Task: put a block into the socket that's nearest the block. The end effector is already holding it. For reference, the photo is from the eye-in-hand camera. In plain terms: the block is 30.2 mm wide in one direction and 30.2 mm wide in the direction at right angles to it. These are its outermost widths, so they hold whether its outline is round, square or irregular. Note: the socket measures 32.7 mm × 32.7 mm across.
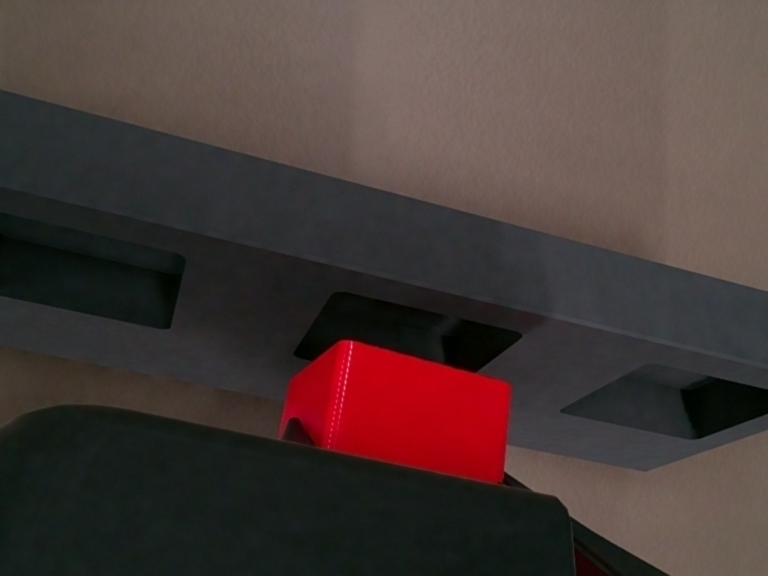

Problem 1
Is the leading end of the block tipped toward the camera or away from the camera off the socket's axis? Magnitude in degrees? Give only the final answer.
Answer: 3° toward
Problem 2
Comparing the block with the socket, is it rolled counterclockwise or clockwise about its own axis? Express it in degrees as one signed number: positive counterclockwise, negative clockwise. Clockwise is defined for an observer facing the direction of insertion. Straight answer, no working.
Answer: -5
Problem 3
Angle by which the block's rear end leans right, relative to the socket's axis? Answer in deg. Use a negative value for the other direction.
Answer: -2
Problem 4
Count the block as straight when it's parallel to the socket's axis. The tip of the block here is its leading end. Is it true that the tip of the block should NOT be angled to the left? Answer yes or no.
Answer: no
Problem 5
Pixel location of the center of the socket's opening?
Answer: x=400, y=346
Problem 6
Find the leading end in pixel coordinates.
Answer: x=394, y=382
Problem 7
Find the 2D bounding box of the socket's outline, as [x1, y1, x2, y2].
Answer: [291, 289, 527, 390]
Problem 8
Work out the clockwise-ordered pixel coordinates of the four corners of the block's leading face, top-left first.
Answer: x=287, y=380, x=342, y=336, x=515, y=383, x=436, y=417
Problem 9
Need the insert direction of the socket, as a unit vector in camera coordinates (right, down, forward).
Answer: [0.10, -0.89, 0.44]
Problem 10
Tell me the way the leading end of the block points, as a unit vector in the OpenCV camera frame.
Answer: [0.14, -0.91, 0.39]
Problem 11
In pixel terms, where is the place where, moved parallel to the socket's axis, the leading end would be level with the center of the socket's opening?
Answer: x=398, y=345
